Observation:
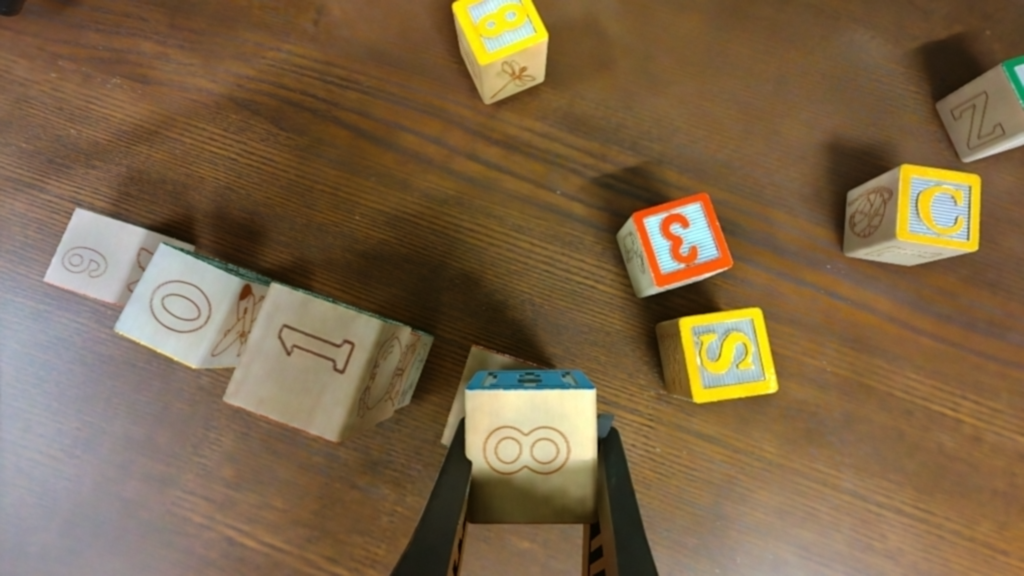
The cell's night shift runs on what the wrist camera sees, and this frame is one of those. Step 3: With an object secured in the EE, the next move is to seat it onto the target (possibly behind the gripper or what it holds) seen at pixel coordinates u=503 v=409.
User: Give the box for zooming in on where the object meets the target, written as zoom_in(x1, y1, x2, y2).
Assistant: zoom_in(420, 256, 740, 576)
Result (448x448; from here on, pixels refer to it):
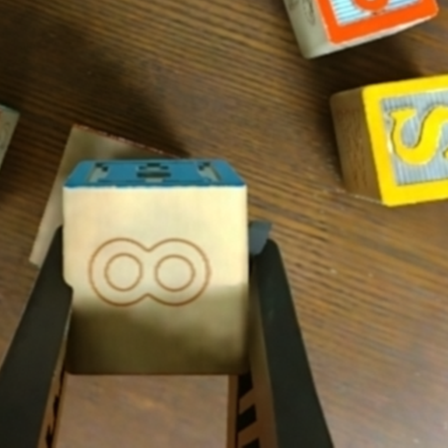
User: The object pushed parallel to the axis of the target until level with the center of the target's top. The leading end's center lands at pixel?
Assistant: [153, 232]
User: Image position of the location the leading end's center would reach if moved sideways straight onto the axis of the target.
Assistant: [116, 216]
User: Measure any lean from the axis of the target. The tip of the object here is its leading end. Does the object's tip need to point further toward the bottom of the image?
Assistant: Yes
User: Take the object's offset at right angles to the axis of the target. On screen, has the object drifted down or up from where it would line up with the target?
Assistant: Down
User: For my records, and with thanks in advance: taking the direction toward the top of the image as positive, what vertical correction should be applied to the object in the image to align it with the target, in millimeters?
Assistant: +3.5 mm
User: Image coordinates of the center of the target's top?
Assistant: [117, 215]
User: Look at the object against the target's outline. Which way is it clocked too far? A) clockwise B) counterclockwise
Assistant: B
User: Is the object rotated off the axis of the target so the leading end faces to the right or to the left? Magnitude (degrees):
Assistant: right, 0.7°
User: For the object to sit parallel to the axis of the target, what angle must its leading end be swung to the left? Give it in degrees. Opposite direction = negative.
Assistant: 0.7
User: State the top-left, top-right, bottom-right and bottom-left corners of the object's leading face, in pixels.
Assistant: [80, 160], [225, 159], [227, 308], [81, 309]
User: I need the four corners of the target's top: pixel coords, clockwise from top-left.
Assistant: [73, 123], [205, 166], [162, 310], [27, 264]
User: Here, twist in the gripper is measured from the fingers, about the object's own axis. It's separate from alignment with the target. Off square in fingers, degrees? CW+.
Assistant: -4.9°
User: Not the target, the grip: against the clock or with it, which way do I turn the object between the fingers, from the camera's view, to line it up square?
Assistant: with
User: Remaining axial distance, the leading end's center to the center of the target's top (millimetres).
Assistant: Hard to tell from nearly end-on: about 0 to 16 mm. A look from the side would settle it.
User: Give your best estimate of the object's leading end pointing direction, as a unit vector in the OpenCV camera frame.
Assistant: [0.03, 0.04, 1.00]
